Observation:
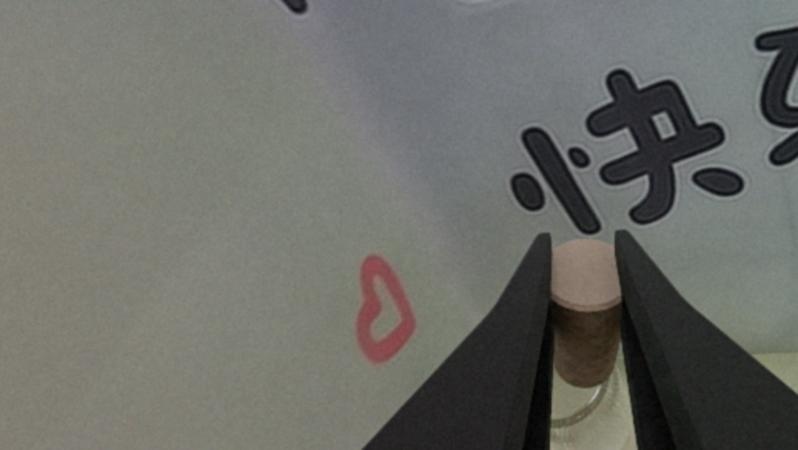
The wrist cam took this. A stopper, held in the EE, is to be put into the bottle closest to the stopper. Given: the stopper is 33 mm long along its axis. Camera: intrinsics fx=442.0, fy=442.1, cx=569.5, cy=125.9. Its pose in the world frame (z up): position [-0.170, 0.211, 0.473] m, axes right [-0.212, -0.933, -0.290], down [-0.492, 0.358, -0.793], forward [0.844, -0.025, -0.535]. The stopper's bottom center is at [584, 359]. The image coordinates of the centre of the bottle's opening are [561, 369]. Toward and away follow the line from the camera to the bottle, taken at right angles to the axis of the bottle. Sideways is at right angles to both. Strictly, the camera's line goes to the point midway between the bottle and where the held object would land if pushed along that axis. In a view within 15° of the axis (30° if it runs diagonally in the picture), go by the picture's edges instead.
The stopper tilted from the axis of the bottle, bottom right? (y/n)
No

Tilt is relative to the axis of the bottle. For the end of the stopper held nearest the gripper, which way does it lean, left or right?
right

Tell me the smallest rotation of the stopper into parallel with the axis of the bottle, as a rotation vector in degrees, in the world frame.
[-18, -3, 0]

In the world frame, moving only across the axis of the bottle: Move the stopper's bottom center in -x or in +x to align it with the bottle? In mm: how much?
1 mm +x

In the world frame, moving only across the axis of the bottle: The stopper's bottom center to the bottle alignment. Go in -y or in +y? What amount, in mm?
7 mm +y

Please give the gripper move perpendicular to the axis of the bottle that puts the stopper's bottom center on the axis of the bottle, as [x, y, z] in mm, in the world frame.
[1.3, 7.3, 0.0]

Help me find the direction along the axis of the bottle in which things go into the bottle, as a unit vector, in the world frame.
[0.00, 0.00, -1.00]
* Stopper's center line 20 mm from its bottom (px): [585, 308]
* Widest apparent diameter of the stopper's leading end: 62 px
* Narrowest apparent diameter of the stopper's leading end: 57 px
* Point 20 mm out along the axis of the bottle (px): [537, 330]
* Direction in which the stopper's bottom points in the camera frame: [0.00, 0.89, 0.46]
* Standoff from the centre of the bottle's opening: 2 mm
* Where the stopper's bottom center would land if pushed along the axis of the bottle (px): [586, 364]
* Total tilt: 18°
